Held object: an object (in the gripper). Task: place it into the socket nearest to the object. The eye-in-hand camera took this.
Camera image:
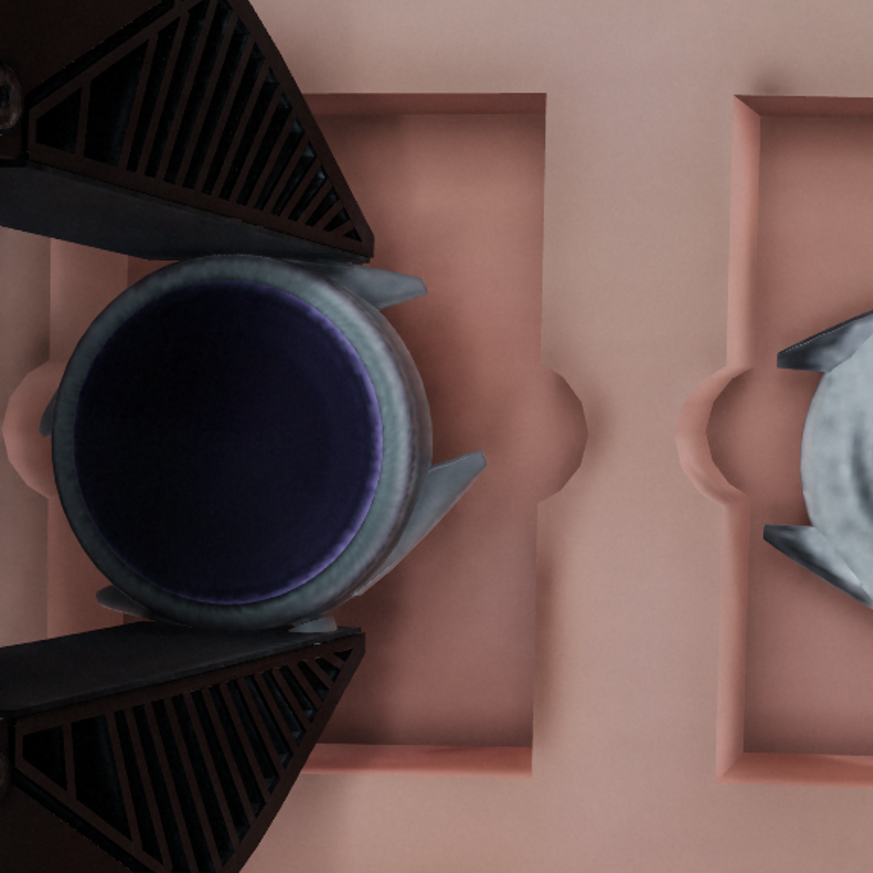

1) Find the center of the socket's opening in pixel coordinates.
(293, 438)
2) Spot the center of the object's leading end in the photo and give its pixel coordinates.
(271, 443)
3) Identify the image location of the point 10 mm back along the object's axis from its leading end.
(225, 442)
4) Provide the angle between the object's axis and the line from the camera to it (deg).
28
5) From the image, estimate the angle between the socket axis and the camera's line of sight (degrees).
26
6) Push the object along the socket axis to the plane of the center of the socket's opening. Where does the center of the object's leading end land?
(286, 442)
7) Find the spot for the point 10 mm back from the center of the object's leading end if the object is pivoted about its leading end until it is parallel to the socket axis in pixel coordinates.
(227, 447)
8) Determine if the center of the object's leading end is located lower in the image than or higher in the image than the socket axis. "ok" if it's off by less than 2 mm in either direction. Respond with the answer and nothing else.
ok
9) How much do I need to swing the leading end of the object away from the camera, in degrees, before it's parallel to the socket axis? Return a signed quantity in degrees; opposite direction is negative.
1
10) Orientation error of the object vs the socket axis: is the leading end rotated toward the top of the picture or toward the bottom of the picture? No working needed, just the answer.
Down
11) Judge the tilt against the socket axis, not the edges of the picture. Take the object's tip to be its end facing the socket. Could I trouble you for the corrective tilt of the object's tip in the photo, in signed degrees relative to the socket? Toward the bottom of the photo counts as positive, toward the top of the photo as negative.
-4°
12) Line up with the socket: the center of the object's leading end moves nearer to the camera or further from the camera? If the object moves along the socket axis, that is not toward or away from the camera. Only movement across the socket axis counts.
Nearer
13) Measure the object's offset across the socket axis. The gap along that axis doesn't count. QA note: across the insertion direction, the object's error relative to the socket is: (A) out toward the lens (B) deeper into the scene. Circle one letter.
B
